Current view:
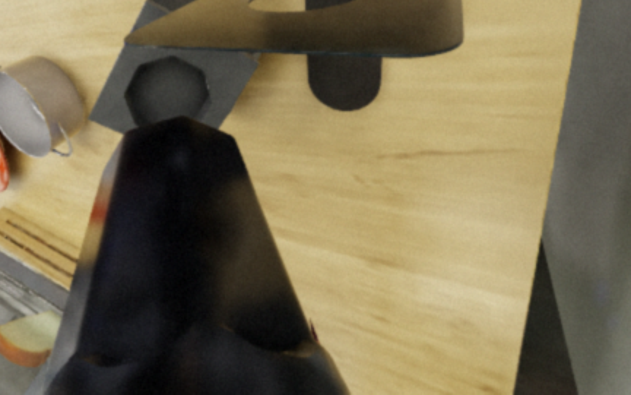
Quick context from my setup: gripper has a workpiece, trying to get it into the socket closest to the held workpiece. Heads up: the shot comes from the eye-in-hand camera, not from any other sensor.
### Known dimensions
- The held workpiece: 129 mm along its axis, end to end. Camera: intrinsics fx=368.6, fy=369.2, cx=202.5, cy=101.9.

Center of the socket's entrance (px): (168, 98)
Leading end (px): (175, 172)
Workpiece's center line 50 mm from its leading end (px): (182, 295)
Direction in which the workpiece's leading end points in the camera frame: [-0.10, -0.54, 0.84]
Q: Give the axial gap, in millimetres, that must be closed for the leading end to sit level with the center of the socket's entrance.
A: Hard to tell from this far: roughly 87 to 113 mm. A closer look would help.
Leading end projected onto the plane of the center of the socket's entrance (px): (170, 86)
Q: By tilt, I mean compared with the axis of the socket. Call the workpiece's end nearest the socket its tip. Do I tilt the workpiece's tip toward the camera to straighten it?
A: No.
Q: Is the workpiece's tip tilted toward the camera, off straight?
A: Yes.
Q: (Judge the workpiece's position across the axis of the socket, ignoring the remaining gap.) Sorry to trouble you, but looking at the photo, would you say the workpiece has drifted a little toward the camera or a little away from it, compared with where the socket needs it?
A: toward
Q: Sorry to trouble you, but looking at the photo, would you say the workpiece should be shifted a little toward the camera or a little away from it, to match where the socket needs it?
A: away
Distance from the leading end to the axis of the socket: 8.8 mm
